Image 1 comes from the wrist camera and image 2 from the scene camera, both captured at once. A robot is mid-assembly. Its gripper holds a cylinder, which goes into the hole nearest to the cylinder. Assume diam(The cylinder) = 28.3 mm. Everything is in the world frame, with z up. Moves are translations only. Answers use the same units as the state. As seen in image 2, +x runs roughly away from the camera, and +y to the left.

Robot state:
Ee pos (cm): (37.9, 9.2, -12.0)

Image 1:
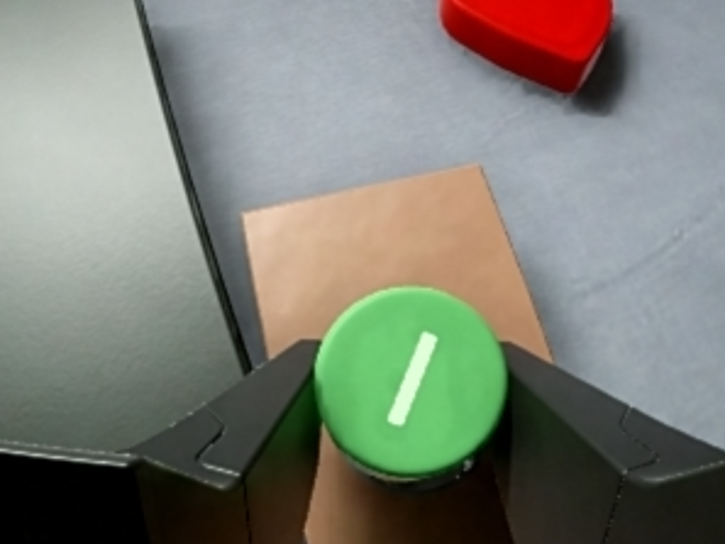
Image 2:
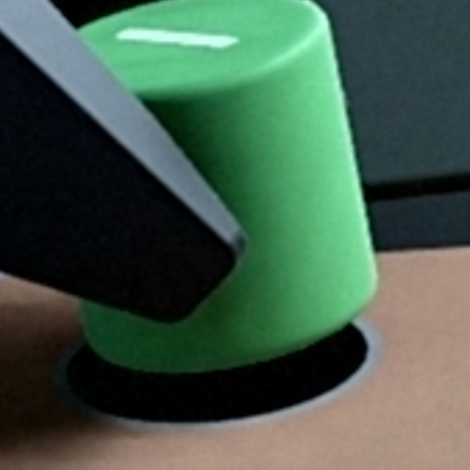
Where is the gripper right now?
(37.9, 9.2, -12.0)
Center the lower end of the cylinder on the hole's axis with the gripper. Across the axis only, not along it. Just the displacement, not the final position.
(-0.3, 0.2, 0.0)
